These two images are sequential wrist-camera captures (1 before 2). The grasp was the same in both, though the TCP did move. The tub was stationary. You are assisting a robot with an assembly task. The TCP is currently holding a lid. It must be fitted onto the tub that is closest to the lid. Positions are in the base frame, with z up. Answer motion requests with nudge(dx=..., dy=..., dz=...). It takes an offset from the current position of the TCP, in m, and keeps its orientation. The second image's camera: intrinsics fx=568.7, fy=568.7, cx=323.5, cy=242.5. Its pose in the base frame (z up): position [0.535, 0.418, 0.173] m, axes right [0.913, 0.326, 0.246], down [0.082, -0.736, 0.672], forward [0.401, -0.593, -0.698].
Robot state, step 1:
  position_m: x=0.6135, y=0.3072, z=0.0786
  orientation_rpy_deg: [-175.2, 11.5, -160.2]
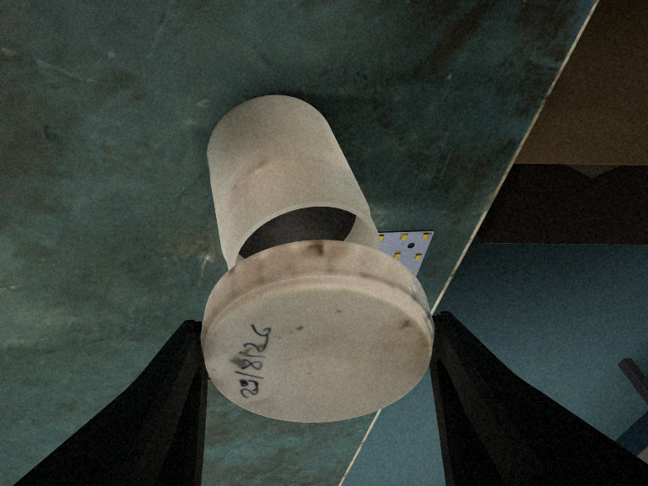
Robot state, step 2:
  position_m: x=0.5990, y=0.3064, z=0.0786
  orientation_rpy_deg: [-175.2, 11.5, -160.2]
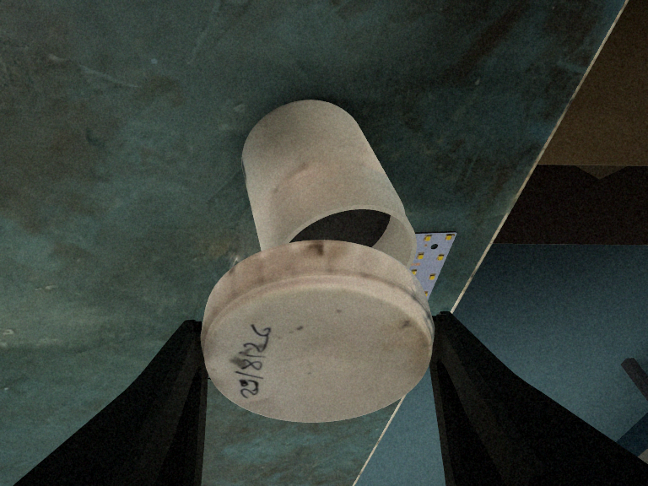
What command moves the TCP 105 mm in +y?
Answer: nudge(dx=0.0000, dy=0.1050, dz=0.0000)

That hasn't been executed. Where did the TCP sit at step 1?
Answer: x=0.6135, y=0.3072, z=0.0786

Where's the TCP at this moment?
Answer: x=0.5990, y=0.3064, z=0.0786
